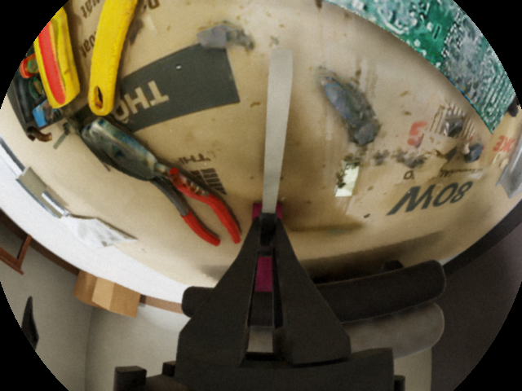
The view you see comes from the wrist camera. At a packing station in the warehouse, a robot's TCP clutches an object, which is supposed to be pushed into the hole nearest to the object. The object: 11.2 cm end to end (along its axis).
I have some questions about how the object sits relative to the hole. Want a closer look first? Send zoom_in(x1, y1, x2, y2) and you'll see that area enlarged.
zoom_in(220, 190, 320, 290)
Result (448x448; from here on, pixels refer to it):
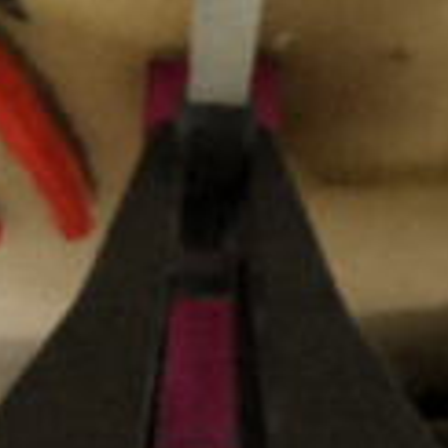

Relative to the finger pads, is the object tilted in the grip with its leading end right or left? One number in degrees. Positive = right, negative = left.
0.1

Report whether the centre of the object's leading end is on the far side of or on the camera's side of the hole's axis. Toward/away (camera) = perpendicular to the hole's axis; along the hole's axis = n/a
camera's side

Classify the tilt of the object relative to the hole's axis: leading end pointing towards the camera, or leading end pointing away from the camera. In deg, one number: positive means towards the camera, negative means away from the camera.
-0.1

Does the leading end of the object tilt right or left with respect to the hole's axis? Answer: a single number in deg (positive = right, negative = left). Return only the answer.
-0.8
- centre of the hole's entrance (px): [200, 270]
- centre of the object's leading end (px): [203, 236]
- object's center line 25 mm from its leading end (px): [211, 154]
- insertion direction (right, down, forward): [-0.01, 0.63, 0.78]
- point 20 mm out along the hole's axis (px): [203, 220]
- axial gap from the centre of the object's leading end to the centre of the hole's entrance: 19 mm
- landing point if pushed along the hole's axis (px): [200, 281]
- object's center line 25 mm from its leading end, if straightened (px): [209, 154]
